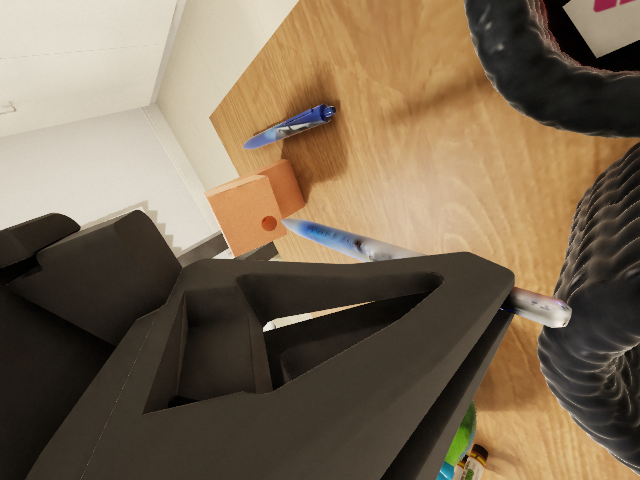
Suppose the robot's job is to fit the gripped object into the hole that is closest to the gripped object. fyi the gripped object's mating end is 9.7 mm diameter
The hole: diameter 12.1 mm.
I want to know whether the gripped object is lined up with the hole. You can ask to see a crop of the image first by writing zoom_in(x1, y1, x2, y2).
zoom_in(230, 170, 330, 270)
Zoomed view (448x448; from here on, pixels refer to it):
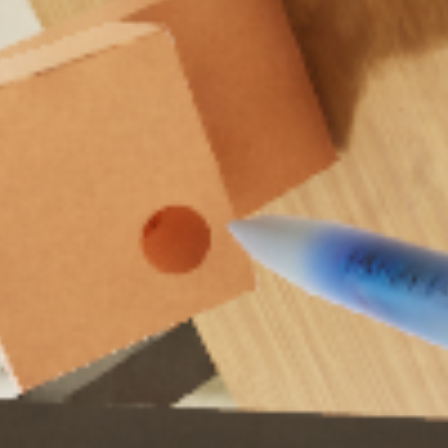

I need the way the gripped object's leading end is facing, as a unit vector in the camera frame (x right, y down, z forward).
[-0.51, -0.20, 0.83]

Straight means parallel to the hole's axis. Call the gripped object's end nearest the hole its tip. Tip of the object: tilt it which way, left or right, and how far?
5.4° to the right

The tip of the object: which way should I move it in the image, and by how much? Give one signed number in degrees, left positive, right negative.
-5.4°

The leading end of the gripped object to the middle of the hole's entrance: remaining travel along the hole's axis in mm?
29.0 mm

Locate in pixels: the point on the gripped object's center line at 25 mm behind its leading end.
(309, 252)

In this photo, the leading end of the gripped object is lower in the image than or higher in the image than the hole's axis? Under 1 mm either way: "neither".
higher

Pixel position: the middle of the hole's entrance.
(176, 240)

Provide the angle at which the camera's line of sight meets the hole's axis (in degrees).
18.4

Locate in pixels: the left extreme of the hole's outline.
(140, 243)

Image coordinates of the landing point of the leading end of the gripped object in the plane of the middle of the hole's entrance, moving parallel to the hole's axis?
(181, 197)

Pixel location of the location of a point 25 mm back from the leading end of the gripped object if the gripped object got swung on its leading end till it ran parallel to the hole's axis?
(293, 260)

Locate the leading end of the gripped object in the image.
(234, 226)

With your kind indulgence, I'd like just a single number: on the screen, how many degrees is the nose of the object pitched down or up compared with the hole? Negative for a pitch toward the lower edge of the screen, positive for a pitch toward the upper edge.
-1.7°

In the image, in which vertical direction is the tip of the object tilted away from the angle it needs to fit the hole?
Down

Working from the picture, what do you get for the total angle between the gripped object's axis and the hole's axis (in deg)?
5.6
